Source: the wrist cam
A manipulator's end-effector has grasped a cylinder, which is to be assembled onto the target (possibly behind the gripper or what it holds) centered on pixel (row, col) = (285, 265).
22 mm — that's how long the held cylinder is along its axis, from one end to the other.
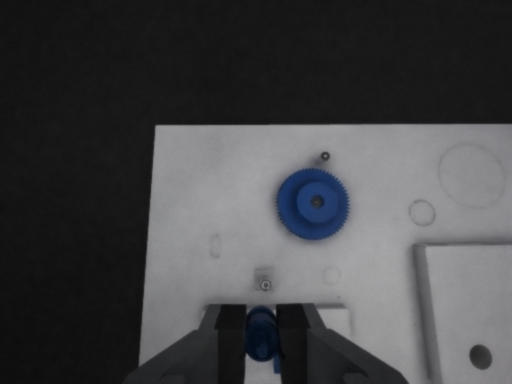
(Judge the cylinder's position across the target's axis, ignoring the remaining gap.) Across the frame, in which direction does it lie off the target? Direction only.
left
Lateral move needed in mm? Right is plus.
5.5 mm
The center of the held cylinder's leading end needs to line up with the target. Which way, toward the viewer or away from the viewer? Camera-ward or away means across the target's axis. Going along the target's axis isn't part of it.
Away
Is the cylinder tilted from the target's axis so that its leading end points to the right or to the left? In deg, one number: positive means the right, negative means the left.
1
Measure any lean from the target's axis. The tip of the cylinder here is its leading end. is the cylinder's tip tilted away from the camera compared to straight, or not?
yes
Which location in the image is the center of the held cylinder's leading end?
(260, 324)
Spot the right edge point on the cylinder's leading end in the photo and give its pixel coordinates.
(277, 321)
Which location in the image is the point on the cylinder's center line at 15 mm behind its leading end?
(261, 340)
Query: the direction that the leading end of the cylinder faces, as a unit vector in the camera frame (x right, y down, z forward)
[0.01, 0.24, 0.97]
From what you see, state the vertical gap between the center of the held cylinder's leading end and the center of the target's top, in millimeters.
69.2 mm
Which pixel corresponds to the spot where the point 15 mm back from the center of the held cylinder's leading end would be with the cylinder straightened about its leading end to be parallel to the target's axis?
(262, 345)
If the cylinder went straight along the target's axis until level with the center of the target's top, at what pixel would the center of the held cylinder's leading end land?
(257, 279)
